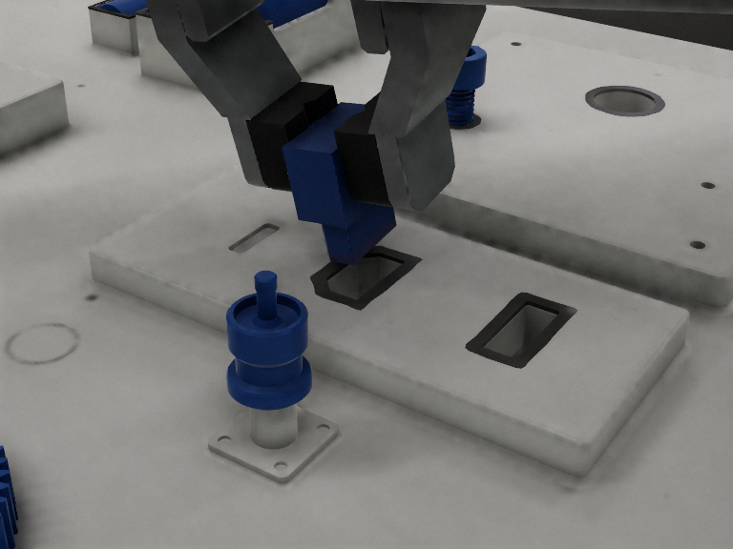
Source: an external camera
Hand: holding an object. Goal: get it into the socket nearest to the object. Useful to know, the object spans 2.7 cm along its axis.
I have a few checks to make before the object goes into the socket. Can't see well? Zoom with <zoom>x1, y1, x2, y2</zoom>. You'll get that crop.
<zoom>220, 90, 500, 370</zoom>
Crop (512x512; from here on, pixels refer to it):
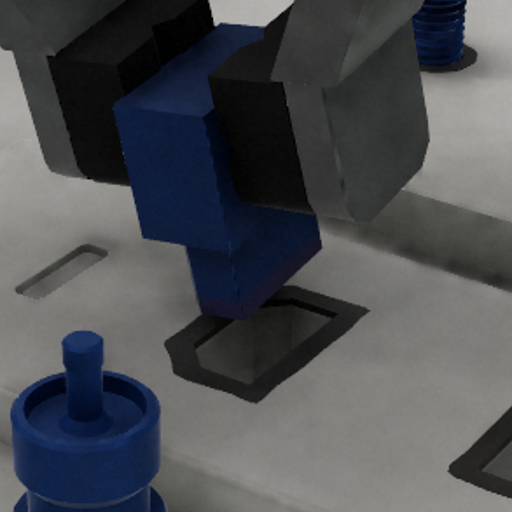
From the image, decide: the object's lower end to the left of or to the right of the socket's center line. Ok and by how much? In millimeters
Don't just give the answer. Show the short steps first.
Bottom at (255, 278), socket at (258, 335)
Gap along the axis ≈ 3.8 mm
Pushed straight in, it lands at (255, 307)
Its miss has a component of 3.0 px to the left
Scale that way ≈ 8.75 px/mm
Offset = 3.0 / 8.75 = 0.3 mm
=> 0.3 mm left
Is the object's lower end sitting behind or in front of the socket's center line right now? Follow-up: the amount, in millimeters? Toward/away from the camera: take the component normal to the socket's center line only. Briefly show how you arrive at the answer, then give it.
Bottom at (255, 278), socket at (258, 335)
Gap along the axis ≈ 3.8 mm
Pushed straight in, it lands at (255, 307)
Its miss has a component of 27.8 px away from the viewer
Scale that way ≈ 4.48 px/mm
Offset = 27.8 / 4.48 = 6.2 mm
=> 6.2 mm behind
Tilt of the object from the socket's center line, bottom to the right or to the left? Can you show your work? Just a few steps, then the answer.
Bottom at (255, 278)
20 mm back along its center line: (223, 123)
If it were straight, that would be at (257, 121)
The difference has a component of 33.6 px to the left
At about 9.12 px/mm, that's 33.6 / 9.12 = 3.7 mm
Its top leans asin(3.7 / 20) = 11° that way, so its bottom points to the right
=> right
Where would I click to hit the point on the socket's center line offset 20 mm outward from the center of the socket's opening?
(259, 177)
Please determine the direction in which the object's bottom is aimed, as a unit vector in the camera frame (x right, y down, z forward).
[0.17, 0.84, 0.51]
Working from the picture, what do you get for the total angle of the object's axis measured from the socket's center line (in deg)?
11
